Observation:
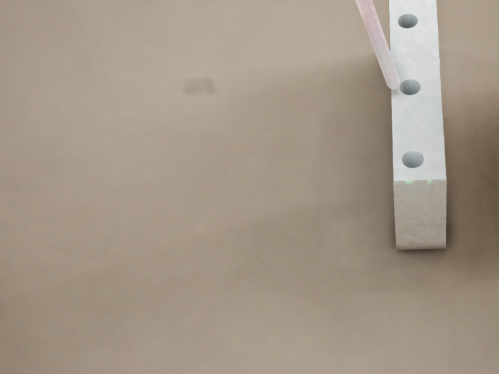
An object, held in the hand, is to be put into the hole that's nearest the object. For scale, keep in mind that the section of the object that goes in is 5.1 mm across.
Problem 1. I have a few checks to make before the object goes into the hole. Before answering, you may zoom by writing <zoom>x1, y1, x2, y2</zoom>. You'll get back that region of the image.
<zoom>340, 30, 440, 130</zoom>
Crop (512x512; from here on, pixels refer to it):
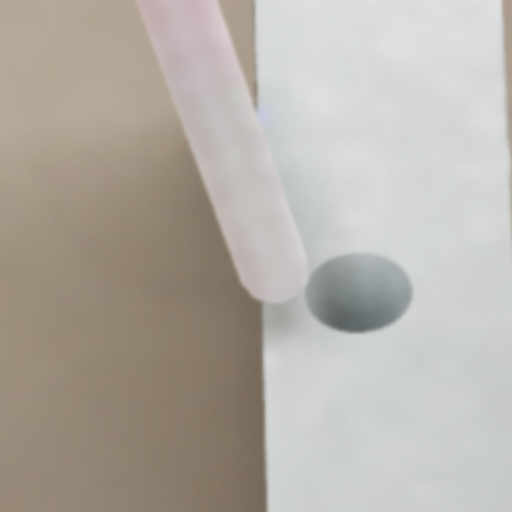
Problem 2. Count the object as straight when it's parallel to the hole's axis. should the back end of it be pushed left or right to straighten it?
right
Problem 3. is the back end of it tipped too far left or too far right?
left
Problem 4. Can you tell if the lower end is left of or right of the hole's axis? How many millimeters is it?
Left, 5.4 mm
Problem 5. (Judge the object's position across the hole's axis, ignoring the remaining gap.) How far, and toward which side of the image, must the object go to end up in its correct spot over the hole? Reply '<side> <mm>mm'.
right 5.4mm
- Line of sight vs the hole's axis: 42°
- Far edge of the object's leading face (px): (281, 267)
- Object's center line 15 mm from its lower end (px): (224, 134)
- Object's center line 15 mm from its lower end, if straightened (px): (275, 142)
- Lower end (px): (280, 289)
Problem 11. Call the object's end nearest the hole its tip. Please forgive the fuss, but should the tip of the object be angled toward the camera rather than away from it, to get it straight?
No
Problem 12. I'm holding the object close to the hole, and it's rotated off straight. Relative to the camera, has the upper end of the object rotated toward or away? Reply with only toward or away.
away
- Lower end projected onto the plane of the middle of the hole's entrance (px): (281, 306)
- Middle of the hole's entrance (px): (358, 292)
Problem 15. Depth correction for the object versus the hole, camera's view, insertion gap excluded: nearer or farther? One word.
farther
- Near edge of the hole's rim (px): (360, 333)
